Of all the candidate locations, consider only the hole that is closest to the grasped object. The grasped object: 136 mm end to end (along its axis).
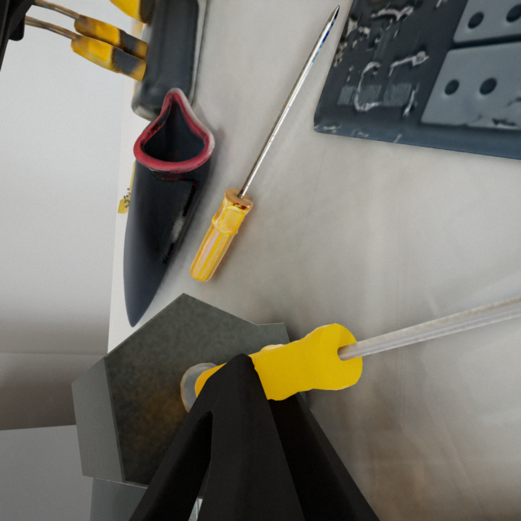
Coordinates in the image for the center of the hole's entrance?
(205, 390)
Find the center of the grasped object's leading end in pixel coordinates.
(208, 390)
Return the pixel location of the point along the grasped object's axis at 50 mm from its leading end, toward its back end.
(337, 354)
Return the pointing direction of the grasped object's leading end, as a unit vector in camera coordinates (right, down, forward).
[-0.60, 0.38, 0.70]
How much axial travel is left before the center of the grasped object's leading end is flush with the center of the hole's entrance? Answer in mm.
1.8 mm
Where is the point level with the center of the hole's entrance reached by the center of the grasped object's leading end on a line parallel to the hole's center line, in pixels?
(206, 391)
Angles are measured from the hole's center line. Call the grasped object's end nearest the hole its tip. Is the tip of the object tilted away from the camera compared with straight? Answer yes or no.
no
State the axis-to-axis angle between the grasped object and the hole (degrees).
4 degrees
